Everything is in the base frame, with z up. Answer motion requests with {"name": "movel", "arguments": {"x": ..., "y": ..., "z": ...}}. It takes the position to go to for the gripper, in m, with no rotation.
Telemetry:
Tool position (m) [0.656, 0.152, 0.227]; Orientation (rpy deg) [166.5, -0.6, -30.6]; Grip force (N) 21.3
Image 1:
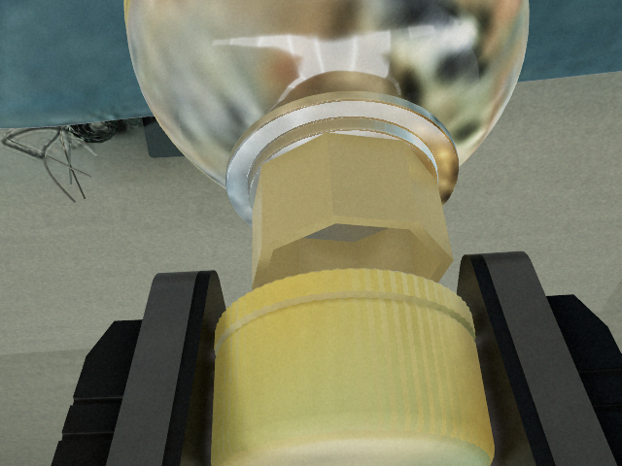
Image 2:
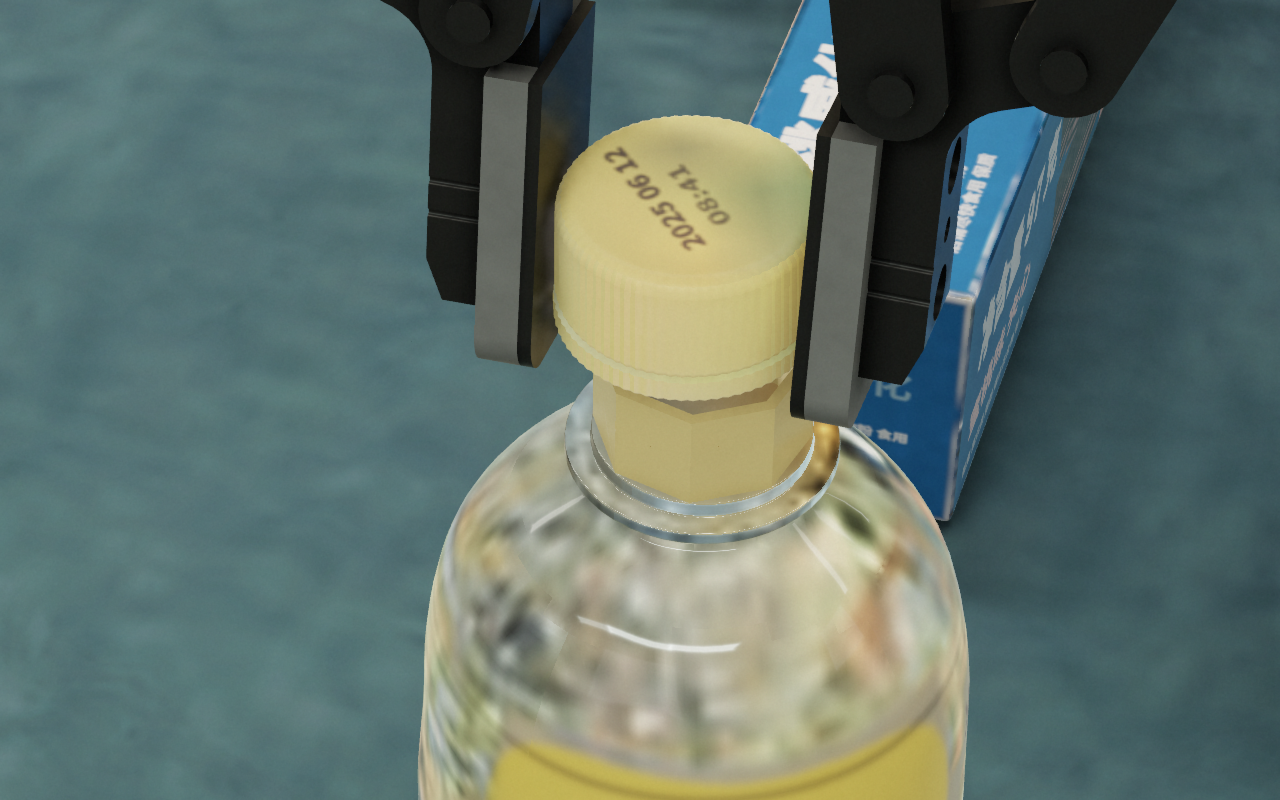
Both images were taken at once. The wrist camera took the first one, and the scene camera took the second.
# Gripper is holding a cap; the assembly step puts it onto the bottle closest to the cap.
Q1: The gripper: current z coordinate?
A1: 0.227

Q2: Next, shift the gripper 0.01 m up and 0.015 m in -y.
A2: {"name": "movel", "arguments": {"x": 0.656, "y": 0.137, "z": 0.237}}

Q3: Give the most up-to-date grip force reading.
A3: 21.3 N
